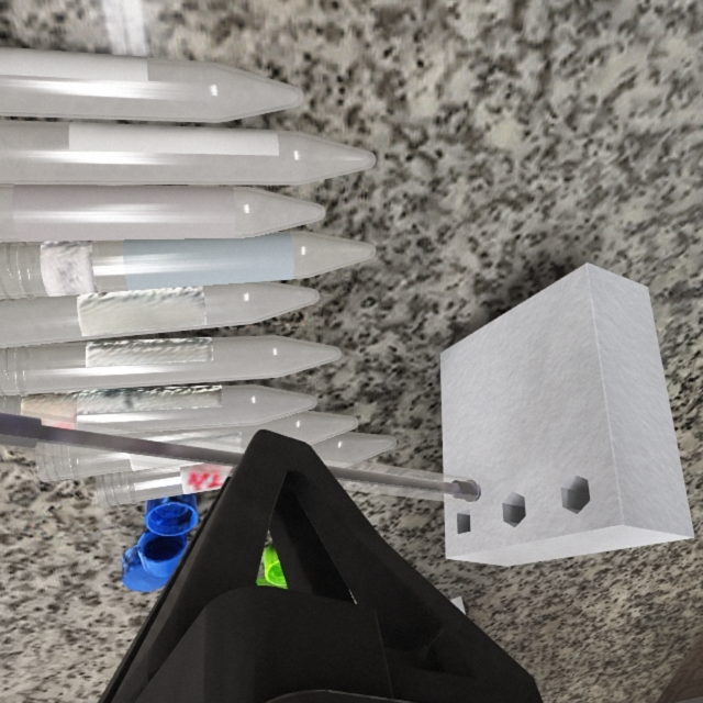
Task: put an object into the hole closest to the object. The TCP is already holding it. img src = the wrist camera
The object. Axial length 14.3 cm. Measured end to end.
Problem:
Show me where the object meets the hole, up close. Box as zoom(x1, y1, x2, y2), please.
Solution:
zoom(370, 400, 590, 620)
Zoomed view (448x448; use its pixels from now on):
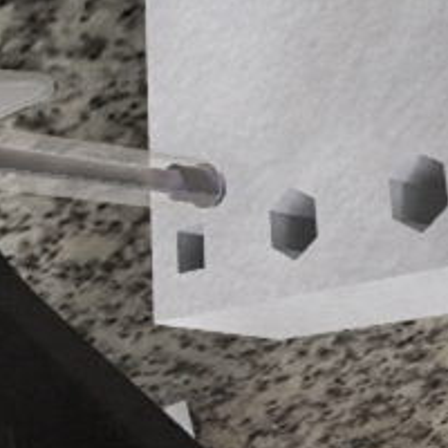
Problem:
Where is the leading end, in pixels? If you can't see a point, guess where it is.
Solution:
[212, 187]
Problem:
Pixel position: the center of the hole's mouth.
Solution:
[292, 223]
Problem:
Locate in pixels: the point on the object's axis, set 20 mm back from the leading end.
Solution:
[114, 174]
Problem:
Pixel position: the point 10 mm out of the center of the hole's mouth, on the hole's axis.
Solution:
[240, 214]
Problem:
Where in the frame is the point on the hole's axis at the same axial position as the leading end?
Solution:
[220, 210]
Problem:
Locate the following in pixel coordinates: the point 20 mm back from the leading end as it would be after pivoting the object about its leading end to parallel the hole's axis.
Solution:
[100, 166]
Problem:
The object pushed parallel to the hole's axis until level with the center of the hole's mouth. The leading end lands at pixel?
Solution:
[283, 200]
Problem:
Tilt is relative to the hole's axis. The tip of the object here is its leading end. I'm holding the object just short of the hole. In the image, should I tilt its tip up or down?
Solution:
Down
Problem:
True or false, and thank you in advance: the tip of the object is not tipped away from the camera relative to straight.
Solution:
False
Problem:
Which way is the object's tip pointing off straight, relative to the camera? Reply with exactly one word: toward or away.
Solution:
away
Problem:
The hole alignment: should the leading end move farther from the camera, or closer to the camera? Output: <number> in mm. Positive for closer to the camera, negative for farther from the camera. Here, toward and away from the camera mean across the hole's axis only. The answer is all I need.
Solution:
2.8
